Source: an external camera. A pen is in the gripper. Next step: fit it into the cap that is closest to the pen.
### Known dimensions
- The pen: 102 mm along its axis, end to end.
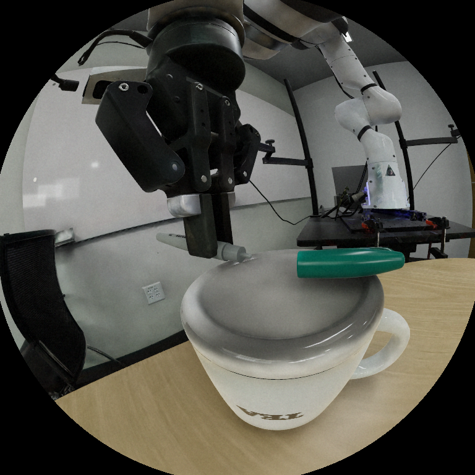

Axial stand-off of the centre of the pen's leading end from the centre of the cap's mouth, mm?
27 mm
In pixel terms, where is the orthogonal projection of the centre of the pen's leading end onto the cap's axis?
[246, 264]
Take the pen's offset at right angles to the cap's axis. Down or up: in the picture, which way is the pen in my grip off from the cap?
up
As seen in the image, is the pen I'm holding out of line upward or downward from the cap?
upward
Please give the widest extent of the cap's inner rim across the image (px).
24
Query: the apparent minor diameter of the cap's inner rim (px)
3
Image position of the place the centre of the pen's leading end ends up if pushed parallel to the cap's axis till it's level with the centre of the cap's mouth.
[300, 256]
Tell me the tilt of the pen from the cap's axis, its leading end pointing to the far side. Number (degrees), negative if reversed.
-5.4
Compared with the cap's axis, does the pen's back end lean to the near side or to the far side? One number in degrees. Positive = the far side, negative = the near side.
5.4
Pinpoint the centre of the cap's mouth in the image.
[298, 264]
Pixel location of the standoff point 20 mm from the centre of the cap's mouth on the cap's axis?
[258, 264]
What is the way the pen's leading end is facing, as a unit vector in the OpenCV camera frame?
[0.81, 0.11, -0.57]
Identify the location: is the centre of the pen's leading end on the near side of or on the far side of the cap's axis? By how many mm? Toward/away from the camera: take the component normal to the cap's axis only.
Unclear from this view: somewhere between 2 mm to the far side and 16 mm to the far side. A closer look or another angle would help.
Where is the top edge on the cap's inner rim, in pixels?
[298, 252]
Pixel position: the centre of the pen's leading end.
[251, 256]
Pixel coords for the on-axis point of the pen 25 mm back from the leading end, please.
[217, 249]
